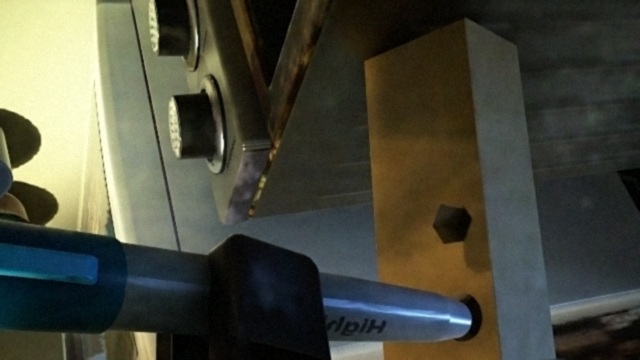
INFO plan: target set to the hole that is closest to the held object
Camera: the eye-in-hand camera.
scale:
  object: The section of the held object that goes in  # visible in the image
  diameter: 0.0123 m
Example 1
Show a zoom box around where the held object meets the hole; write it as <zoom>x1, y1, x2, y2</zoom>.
<zoom>320, 120, 560, 360</zoom>
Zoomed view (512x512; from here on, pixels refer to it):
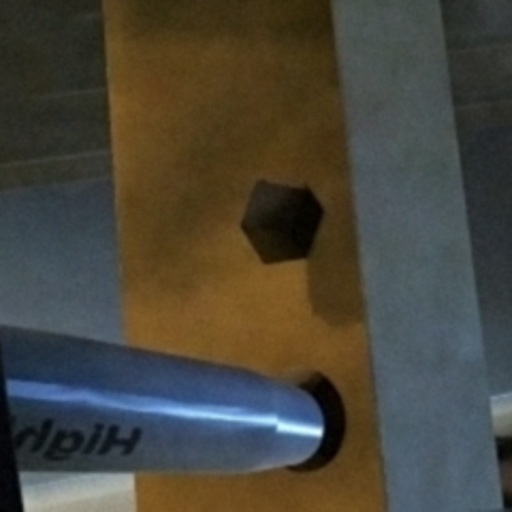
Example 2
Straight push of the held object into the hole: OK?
No. Tilt the held object's rear end 4° down in the image, pivoting on its leading end. Move the held object 0.8 mm up in the image and 7.2 mm farther from the camera. Then push it straight in.
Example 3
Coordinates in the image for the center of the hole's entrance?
(300, 419)
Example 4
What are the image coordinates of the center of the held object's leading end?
(292, 425)
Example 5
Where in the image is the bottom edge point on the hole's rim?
(302, 473)
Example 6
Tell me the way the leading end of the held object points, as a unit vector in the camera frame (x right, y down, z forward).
[0.72, 0.20, 0.67]
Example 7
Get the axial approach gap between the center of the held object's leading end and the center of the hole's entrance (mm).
12.6 mm
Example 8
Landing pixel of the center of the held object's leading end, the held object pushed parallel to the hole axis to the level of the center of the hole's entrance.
(348, 424)
